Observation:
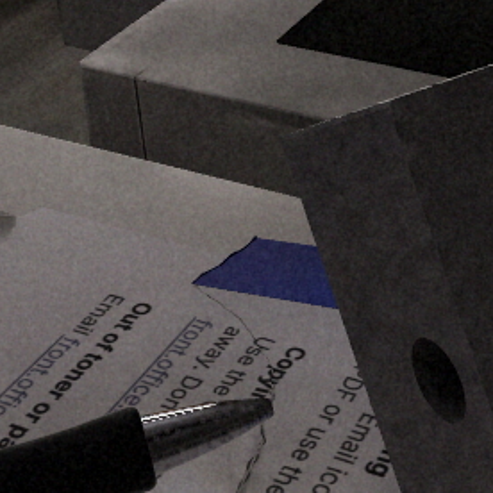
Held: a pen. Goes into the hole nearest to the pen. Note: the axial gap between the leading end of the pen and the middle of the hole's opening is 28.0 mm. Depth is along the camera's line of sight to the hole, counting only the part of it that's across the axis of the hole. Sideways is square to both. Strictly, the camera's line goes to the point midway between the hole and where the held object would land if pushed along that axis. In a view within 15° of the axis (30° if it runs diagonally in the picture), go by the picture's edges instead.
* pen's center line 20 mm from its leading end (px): [132, 450]
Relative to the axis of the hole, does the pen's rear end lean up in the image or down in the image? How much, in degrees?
up, 7 degrees
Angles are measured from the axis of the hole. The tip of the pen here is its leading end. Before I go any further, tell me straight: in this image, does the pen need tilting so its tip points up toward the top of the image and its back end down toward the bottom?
Yes
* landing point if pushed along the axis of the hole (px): [431, 332]
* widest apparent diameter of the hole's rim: 93 px
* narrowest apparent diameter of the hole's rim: 40 px
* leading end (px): [271, 406]
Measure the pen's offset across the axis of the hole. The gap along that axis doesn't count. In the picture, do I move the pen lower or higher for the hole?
Move it lower in the picture.
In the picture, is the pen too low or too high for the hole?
It's too high in the picture.
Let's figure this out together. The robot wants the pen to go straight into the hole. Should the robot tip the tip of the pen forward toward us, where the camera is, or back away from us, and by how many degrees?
Back away from us, 12 degrees.
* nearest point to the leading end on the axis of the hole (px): [281, 457]
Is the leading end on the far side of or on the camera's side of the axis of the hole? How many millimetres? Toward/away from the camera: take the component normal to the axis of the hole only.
camera's side, 5.1 mm
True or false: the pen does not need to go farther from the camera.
False
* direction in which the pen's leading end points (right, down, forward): [0.93, -0.25, 0.26]
